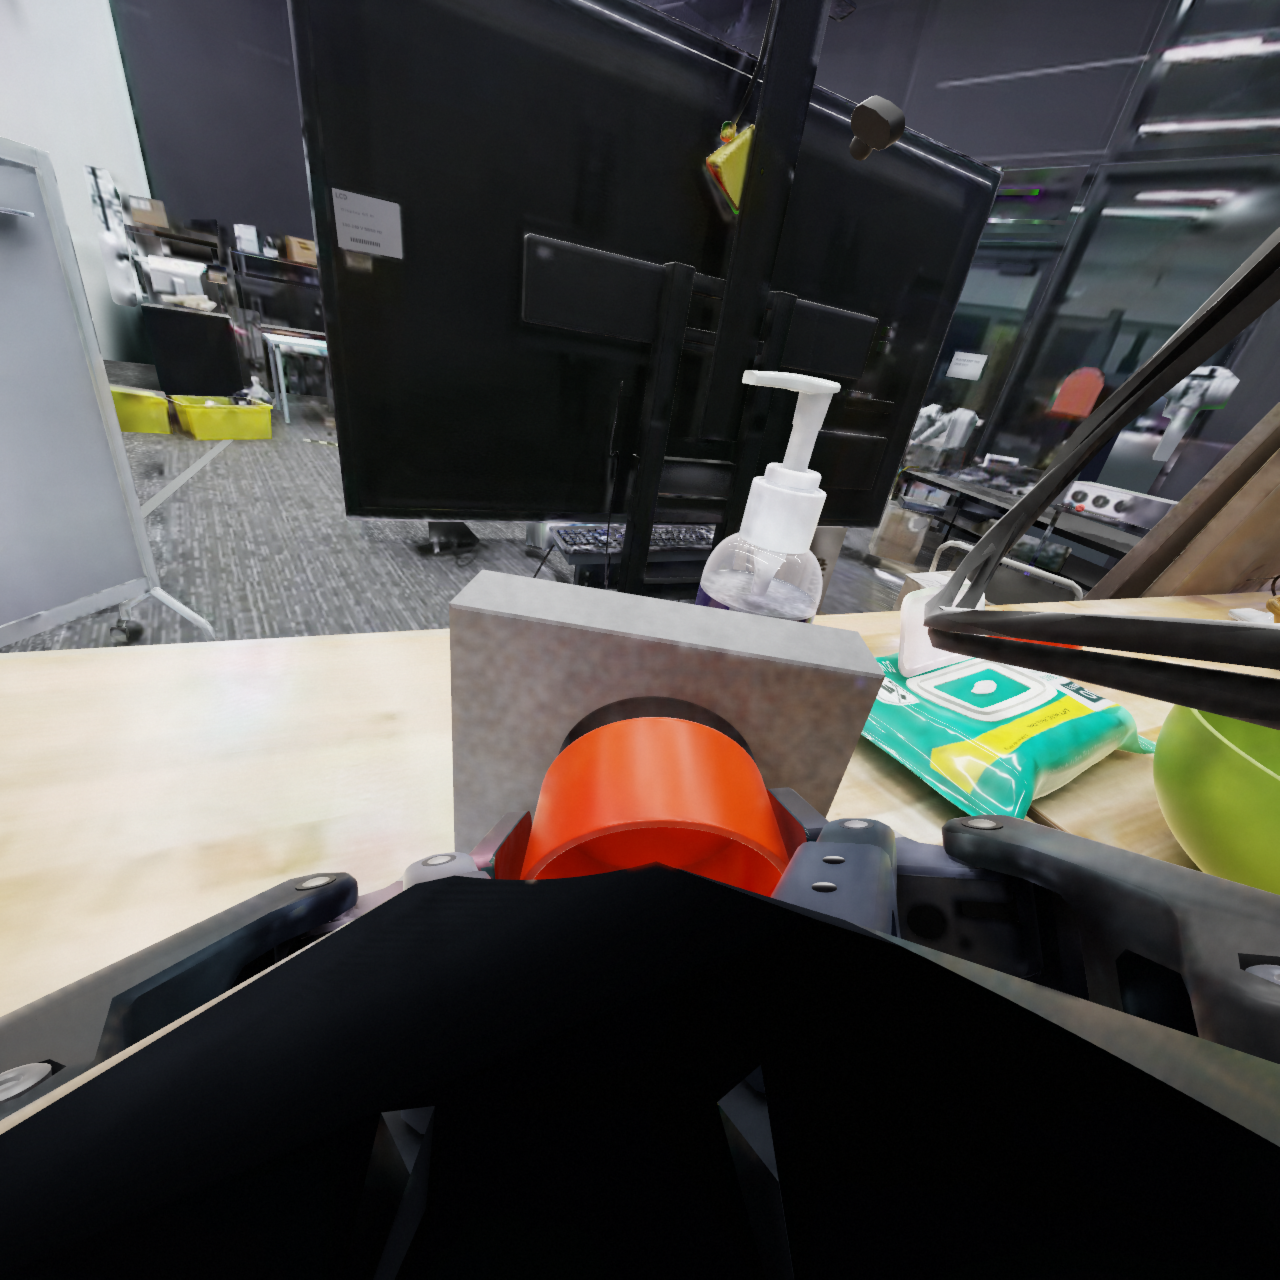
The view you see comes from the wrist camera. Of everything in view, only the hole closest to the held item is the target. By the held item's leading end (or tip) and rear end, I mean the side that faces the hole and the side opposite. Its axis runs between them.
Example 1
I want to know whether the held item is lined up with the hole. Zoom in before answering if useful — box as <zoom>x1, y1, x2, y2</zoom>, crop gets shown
<zoom>470, 520, 900, 950</zoom>
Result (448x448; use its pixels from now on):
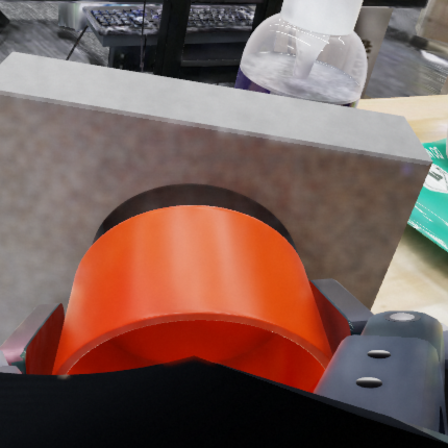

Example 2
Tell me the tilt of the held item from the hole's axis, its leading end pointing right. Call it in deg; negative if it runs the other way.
-5

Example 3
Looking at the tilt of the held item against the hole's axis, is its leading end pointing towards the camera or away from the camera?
towards

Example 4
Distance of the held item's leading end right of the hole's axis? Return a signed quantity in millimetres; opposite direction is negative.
-0.6

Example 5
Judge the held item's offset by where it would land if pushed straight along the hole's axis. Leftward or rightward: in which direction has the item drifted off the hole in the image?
Leftward

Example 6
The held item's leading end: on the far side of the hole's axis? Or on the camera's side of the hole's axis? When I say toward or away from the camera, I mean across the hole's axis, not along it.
camera's side

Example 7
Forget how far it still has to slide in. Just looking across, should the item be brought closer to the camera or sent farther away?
farther away

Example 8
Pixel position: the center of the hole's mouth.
(193, 271)

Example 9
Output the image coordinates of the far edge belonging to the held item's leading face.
(183, 359)

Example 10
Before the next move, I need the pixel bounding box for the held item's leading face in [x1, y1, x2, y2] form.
[76, 201, 303, 359]

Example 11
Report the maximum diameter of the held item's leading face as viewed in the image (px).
227

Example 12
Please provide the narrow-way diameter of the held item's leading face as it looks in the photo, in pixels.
157

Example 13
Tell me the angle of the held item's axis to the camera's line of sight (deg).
48

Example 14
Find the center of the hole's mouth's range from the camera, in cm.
17.2 cm

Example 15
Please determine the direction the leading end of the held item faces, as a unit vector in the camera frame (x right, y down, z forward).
[-0.01, -0.53, 0.85]

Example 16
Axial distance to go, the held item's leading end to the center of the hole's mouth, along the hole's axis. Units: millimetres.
17.2 mm

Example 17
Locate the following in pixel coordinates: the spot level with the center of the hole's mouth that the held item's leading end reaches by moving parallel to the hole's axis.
(193, 246)

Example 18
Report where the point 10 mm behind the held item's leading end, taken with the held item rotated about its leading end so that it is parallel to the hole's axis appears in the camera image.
(187, 318)
